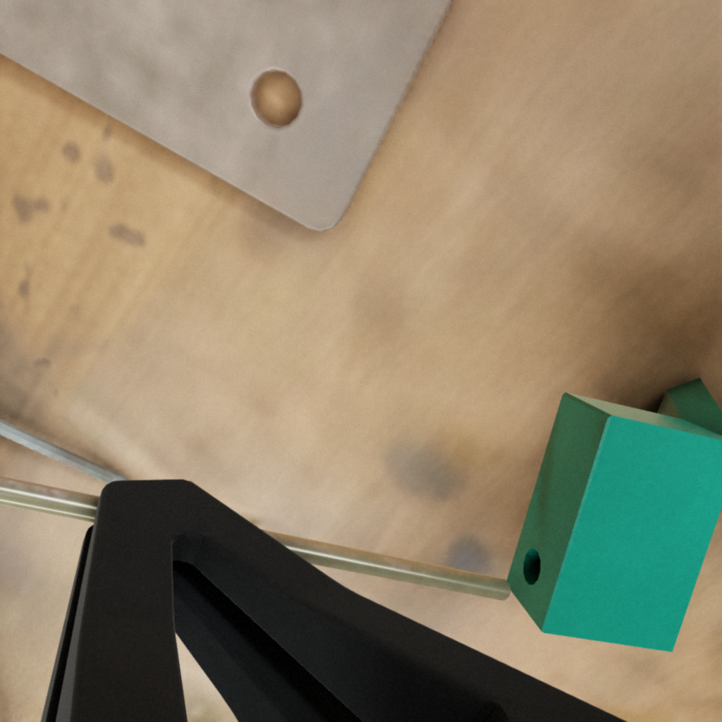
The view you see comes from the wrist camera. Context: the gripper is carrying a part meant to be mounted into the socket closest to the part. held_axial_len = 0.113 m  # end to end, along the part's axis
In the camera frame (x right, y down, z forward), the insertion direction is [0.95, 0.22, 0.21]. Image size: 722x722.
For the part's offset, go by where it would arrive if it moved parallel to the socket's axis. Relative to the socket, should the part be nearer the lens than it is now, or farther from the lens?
Farther
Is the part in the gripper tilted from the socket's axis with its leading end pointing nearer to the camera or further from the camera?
further
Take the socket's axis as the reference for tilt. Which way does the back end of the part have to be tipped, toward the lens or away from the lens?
Away from the lens
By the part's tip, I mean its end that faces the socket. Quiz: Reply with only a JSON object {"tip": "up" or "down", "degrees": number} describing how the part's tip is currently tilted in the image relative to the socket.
{"tip": "down", "degrees": 2}
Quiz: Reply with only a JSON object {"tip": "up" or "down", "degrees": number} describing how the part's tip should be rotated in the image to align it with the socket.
{"tip": "up", "degrees": 2}
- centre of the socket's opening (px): [531, 566]
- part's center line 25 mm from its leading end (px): [392, 567]
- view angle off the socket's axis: 62 degrees
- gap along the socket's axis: 6.3 mm
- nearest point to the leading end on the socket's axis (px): [503, 561]
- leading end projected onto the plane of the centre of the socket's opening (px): [534, 594]
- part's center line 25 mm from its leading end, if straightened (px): [383, 570]
